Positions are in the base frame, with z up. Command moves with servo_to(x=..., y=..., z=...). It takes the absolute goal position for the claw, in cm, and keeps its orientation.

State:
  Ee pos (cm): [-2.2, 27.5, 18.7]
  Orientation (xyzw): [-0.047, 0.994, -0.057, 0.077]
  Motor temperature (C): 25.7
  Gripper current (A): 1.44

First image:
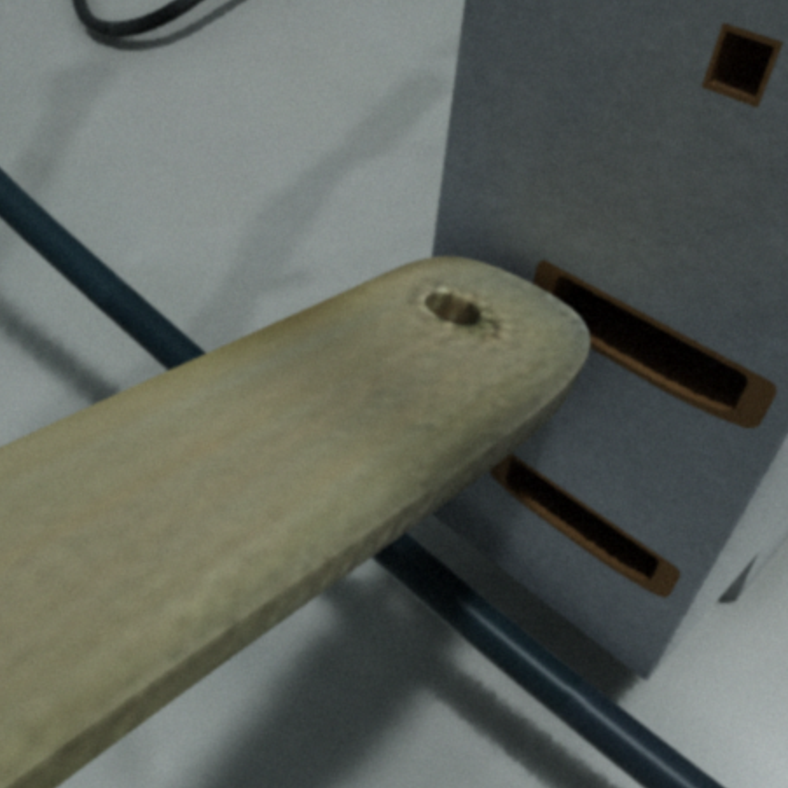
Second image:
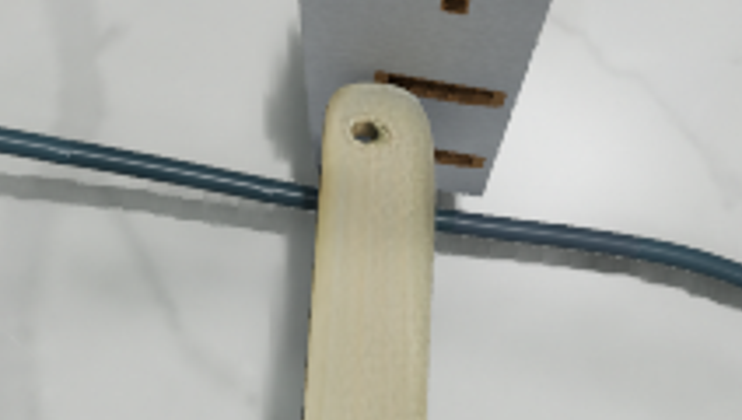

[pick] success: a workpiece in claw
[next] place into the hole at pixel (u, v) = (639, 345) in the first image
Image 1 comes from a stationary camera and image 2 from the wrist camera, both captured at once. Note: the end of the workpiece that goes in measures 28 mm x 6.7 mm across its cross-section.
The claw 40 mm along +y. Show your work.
Now at [-2.2, 27.5, 18.7]
Move by [0.0, 4.0, 0.0]
x: -2.2 + 0.0 = -2.2
y: 27.5 + 4.0 = 31.5
z: 18.7 + 0.0 = 18.7
So: servo_to(x=-2.2, y=31.5, z=18.7)
